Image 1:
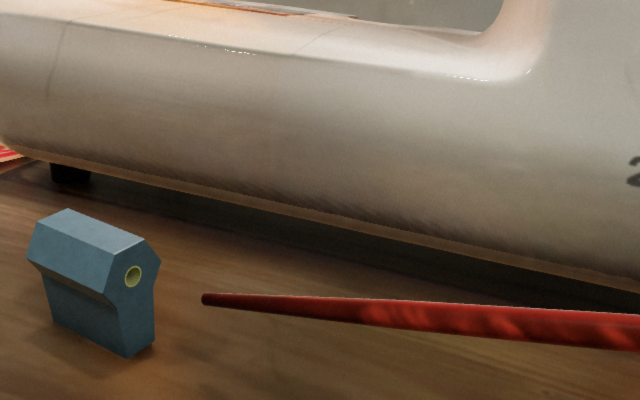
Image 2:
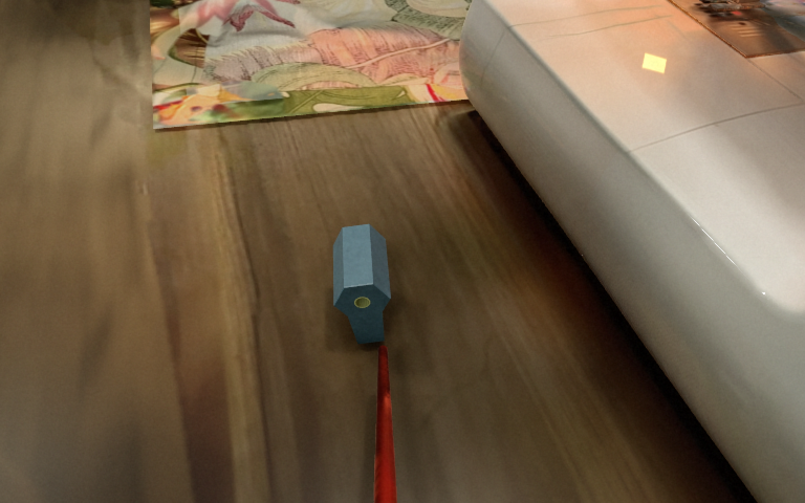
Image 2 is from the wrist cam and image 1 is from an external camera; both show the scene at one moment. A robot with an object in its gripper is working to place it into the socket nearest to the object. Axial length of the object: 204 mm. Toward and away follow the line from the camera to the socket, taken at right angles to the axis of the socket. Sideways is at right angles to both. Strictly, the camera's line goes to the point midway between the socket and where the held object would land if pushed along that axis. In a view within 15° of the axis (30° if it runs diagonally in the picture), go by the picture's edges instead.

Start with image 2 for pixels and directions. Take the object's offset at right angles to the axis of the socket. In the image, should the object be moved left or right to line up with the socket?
Left

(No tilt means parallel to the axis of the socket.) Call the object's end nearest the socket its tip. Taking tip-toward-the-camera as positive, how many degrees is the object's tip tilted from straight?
-17.3 degrees

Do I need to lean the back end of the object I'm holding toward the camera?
No.

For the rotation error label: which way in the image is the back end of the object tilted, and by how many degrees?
Left, 2.7°

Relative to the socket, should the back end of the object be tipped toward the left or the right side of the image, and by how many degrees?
Toward the right side, 2.7 degrees

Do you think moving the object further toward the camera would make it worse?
No

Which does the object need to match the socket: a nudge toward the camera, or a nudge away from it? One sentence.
It needs a nudge toward the camera.

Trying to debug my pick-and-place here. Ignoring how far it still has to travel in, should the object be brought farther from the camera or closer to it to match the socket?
Closer
